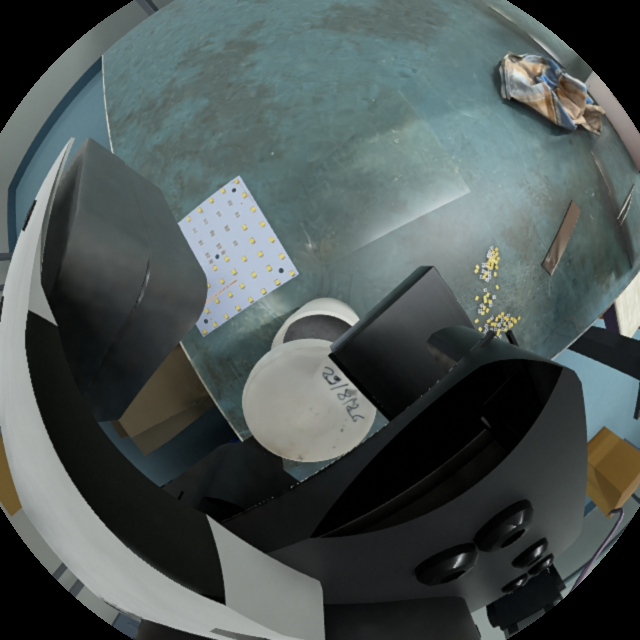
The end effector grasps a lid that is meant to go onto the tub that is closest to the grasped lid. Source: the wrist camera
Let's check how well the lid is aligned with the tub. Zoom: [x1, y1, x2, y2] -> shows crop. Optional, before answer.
[200, 220, 440, 460]
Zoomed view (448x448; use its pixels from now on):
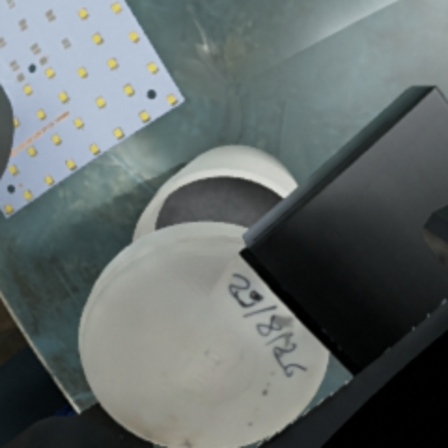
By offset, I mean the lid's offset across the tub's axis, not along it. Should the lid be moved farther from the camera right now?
No
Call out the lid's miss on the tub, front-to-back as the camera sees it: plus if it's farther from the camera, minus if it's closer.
+15.9 mm
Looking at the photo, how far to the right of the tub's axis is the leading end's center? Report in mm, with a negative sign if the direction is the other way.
-1.1
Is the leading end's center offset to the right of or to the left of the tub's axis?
Left
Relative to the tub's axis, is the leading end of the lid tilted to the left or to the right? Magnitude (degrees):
Left, 9 degrees
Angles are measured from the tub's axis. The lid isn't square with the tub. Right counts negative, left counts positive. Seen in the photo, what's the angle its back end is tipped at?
-9°
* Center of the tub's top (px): (224, 264)
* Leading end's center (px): (204, 332)
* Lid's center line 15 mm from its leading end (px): (206, 364)
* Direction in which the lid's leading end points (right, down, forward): [-0.07, -0.23, 0.97]
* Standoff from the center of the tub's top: 11.6 mm
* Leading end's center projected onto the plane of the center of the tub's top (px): (208, 313)
